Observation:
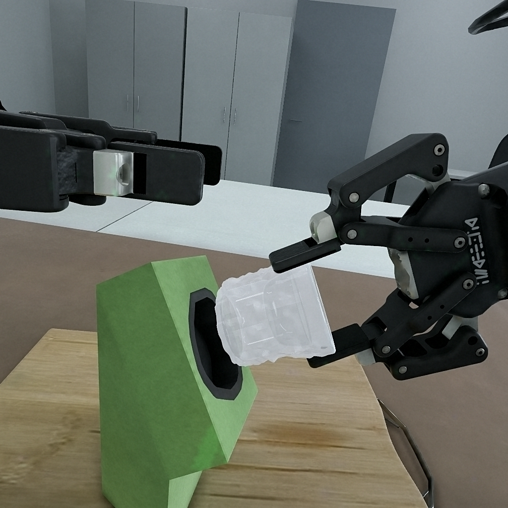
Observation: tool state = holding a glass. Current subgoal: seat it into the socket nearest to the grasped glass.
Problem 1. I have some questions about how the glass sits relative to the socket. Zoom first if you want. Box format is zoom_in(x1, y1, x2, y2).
zoom_in(120, 240, 340, 460)
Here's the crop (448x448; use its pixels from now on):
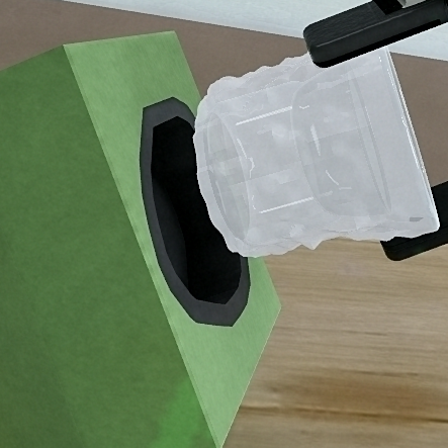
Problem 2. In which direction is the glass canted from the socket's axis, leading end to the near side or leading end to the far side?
near side
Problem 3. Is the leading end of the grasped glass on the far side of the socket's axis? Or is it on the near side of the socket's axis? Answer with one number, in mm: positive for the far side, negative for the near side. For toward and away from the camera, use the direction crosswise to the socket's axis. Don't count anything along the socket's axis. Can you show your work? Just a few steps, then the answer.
Leading end at [222, 170], socket at [196, 209]
Gap along the axis ≈ 9.6 mm
Pushed straight in, it lands at [193, 181]
Its miss has a component of 5.3 px to the far side
Scale that way ≈ 1.18 px/mm
Offset = 5.3 / 1.18 = 4.5 mm
So: 4.5
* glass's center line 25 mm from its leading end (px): [303, 148]
